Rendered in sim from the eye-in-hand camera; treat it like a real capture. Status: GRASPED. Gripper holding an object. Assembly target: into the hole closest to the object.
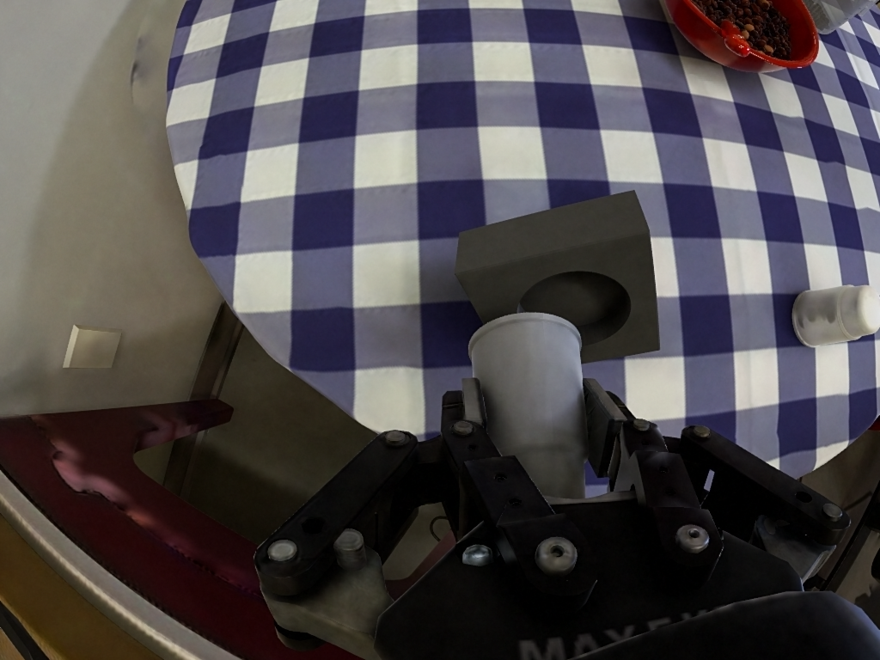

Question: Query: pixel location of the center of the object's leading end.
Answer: (524, 346)
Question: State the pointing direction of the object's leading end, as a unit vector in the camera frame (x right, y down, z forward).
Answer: [0.03, -0.82, 0.58]
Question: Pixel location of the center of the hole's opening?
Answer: (574, 312)
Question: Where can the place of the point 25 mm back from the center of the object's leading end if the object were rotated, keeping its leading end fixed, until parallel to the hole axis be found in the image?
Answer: (524, 401)
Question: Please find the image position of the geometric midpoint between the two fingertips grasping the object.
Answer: (526, 398)
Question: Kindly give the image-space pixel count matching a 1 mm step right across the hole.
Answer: 2.4
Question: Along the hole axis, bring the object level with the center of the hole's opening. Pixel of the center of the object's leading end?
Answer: (524, 315)
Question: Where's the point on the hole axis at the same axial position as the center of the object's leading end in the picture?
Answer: (577, 343)
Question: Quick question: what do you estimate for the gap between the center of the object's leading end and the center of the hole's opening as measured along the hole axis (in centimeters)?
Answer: 1.61
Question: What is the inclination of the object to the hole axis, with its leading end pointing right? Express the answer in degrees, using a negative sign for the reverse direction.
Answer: -4
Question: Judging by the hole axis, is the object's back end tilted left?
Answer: no
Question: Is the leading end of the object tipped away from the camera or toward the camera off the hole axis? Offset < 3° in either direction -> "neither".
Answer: toward
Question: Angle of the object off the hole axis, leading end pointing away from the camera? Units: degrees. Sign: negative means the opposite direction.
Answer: -4
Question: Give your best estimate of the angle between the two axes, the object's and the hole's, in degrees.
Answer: 5
